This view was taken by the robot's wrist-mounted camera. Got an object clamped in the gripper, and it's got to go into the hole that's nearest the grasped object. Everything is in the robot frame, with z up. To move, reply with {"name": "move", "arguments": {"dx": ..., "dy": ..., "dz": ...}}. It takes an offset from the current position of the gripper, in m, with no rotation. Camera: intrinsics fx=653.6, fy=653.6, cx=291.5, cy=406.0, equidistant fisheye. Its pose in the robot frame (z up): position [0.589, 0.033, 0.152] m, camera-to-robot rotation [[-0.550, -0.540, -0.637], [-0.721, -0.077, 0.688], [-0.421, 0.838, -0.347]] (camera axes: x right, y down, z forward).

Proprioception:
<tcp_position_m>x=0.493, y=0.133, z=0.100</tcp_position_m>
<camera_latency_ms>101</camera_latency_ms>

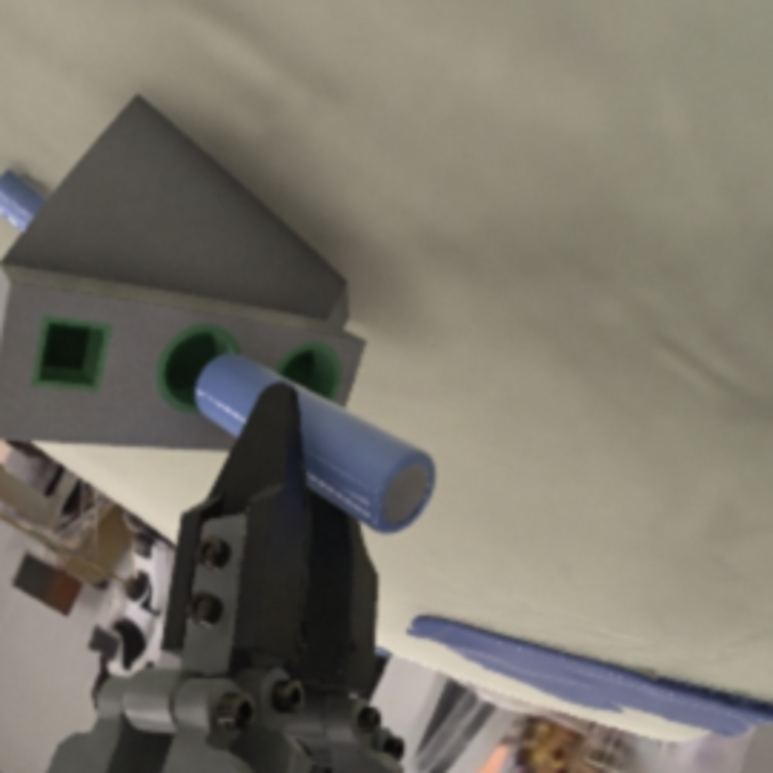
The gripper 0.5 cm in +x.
{"name": "move", "arguments": {"dx": 0.005, "dy": 0.000, "dz": 0.000}}
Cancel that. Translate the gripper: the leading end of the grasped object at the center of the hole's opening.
{"name": "move", "arguments": {"dx": 0.004, "dy": 0.007, "dz": -0.002}}
